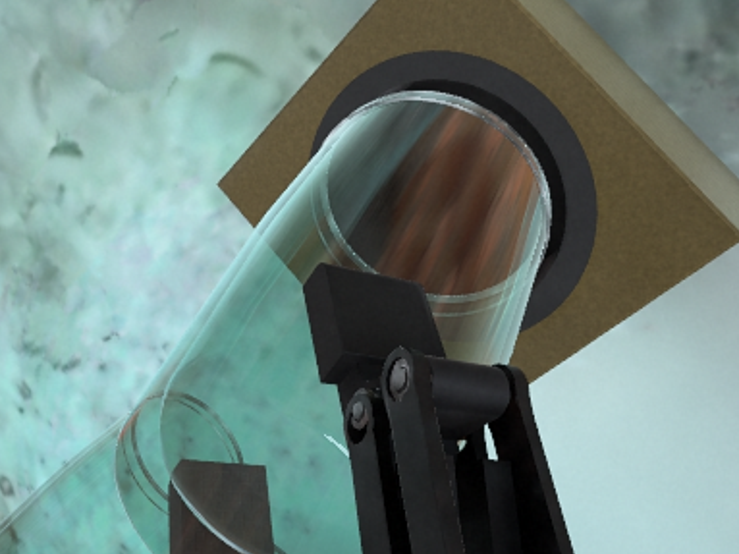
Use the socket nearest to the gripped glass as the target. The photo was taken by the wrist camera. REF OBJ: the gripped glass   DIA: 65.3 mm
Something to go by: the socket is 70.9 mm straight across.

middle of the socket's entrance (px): [440, 202]
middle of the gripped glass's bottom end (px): [430, 200]
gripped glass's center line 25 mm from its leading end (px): [405, 247]
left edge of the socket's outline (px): [330, 185]
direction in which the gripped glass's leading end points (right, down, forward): [0.34, -0.41, 0.85]
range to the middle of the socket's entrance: 22.8 cm
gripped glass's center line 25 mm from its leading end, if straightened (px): [395, 230]
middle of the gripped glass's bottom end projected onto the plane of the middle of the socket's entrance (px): [444, 189]
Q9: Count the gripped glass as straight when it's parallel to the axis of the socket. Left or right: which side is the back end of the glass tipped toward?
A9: Right
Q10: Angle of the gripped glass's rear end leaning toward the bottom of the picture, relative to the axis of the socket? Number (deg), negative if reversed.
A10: +10
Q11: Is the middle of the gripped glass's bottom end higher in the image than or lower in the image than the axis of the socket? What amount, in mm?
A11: 4 mm higher
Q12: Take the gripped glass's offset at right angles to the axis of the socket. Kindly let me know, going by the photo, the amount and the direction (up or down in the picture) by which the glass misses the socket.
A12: Up, 4 mm
